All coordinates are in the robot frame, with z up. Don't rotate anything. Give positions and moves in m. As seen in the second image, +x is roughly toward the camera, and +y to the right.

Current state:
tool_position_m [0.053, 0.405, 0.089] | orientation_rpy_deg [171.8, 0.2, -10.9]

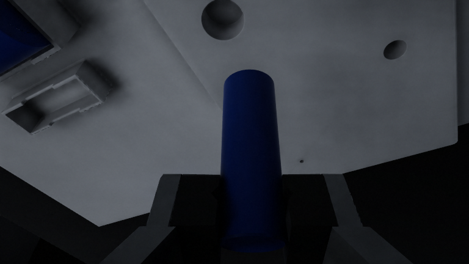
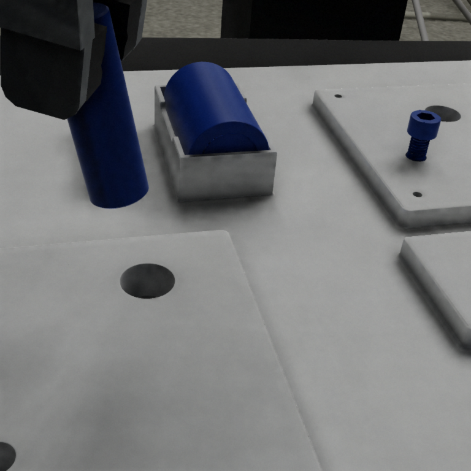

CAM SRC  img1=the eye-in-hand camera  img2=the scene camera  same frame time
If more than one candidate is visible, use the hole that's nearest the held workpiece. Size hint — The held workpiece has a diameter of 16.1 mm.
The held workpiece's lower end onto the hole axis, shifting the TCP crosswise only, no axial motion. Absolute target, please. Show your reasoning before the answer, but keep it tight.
Now at [0.053, 0.405, 0.089]
Move by [-0.009, 0.006, 0.000]
x: 0.053 - 0.009 = 0.044
y: 0.405 + 0.006 = 0.411
z: 0.089 + 0.000 = 0.089
Final answer: [0.044, 0.411, 0.089]
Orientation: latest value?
[171.8, 0.2, -10.9]
